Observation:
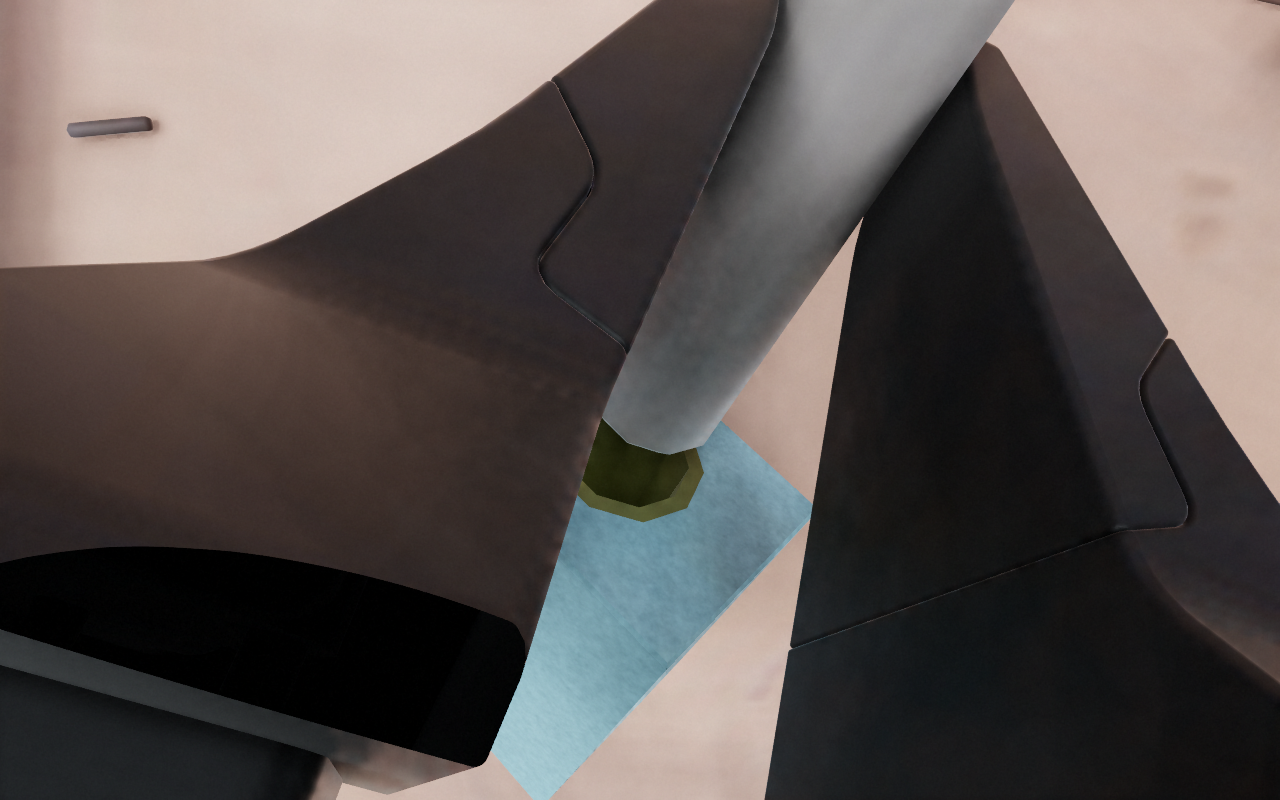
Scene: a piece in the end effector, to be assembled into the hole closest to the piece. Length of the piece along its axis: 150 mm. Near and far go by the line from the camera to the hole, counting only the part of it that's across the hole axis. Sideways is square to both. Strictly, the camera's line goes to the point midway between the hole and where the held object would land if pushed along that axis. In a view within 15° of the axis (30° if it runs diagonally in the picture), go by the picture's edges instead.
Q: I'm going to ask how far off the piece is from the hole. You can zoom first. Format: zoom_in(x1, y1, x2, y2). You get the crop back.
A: zoom_in(380, 0, 1080, 700)
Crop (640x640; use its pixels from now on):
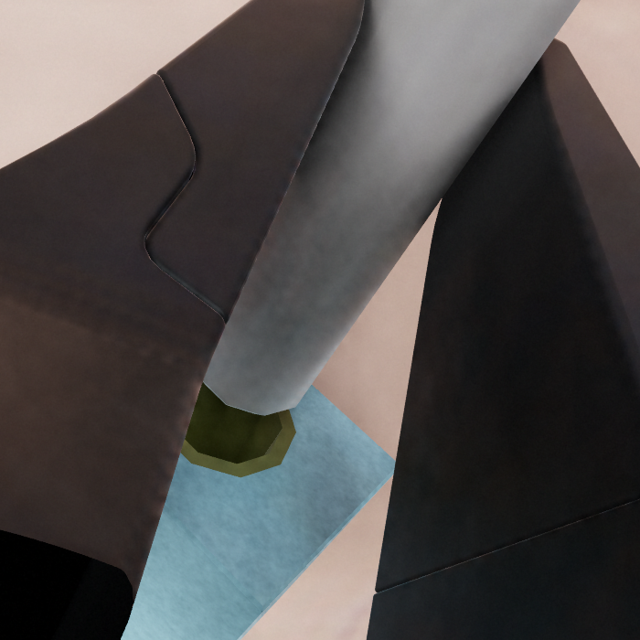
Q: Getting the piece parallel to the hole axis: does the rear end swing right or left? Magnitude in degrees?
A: Left, 1°
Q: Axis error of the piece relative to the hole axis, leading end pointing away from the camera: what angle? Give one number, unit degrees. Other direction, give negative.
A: 1
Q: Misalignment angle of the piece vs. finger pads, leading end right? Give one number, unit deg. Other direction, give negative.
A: -1
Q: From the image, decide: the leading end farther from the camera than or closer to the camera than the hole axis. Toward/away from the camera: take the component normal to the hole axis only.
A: Farther
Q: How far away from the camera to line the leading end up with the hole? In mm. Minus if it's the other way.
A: -3
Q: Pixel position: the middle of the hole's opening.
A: [223, 409]
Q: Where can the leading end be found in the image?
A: [243, 375]
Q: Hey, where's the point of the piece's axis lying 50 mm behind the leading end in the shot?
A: [439, 44]
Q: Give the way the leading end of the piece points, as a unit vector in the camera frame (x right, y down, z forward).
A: [-0.36, 0.62, 0.70]
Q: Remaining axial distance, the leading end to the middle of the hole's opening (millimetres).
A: 5 mm
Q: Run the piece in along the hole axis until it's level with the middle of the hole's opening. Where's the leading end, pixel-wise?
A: [231, 397]
